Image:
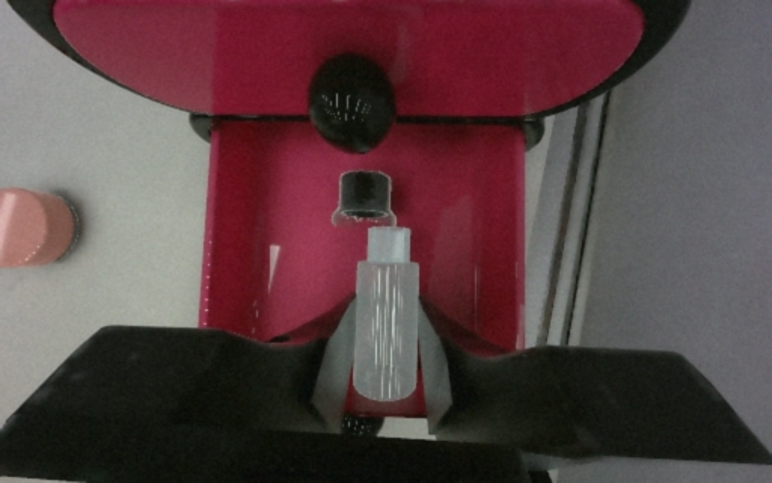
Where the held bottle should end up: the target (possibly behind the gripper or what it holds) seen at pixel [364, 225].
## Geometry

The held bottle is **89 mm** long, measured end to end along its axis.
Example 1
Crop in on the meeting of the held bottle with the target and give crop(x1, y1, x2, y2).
crop(290, 200, 470, 380)
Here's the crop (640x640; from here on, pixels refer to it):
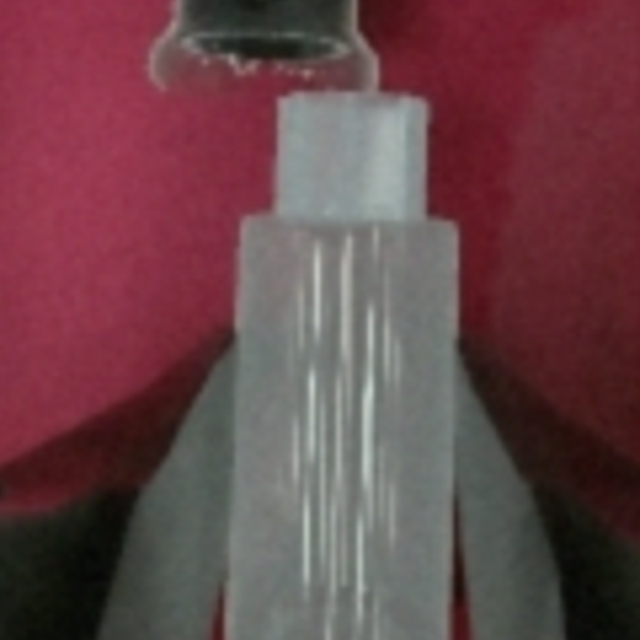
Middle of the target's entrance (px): [265, 86]
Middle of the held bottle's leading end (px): [353, 99]
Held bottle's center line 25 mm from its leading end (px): [348, 252]
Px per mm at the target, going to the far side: 0.8
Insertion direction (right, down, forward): [0.03, -1.00, 0.06]
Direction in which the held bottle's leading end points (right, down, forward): [0.03, -1.00, 0.05]
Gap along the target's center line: 2.1 mm
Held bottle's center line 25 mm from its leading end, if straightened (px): [348, 252]
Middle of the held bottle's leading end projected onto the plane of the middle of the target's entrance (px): [353, 87]
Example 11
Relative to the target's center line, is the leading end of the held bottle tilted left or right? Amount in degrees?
0.1° right
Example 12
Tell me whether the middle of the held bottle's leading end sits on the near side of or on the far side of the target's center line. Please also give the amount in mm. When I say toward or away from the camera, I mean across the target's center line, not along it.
Hard to tell from this view: somewhere between 13.0 mm to the near side and 15.0 mm to the far side. A closer look or another angle would help.
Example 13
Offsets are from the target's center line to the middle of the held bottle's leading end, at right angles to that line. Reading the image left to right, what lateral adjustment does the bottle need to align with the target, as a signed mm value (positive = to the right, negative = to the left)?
-14.8 mm
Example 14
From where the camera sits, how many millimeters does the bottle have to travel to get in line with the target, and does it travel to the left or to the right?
14.8 mm, to the left
